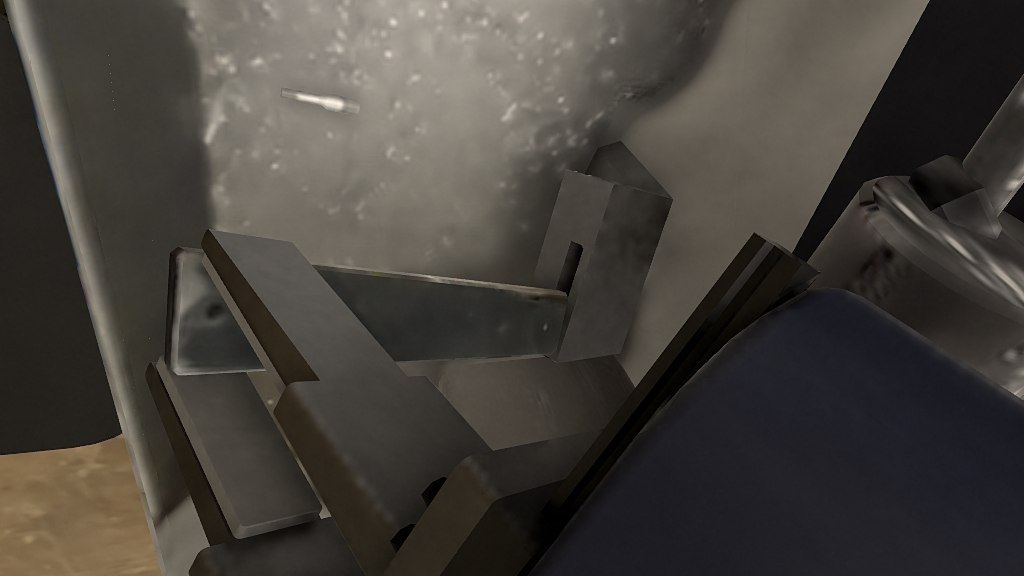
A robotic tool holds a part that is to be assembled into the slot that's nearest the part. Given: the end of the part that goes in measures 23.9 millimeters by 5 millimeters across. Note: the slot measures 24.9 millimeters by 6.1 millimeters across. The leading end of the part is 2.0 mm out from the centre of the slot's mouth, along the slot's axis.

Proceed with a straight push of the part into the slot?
Not yet. Tilt the part's rear end 3 degrees toward the bottom of the picture and 4 degrees nearer to the camera, pivoting on its leading end. Twist it 8 degrees clockwise, as seen from its rear end. Move the part 16.7 mm toward the top of the picture and 2.7 mm nearer to the camera. Then guide it straight in.
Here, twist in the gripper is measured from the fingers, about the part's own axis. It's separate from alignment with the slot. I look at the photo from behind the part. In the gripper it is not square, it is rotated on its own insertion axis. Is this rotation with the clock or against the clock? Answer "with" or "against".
against
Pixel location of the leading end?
(559, 322)
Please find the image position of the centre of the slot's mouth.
(567, 275)
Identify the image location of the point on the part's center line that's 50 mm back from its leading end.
(455, 320)
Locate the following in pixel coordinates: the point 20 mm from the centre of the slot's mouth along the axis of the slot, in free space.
(534, 274)
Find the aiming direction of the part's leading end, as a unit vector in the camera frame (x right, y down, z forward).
[0.68, 0.05, 0.73]
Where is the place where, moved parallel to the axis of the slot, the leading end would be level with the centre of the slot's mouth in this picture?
(562, 322)
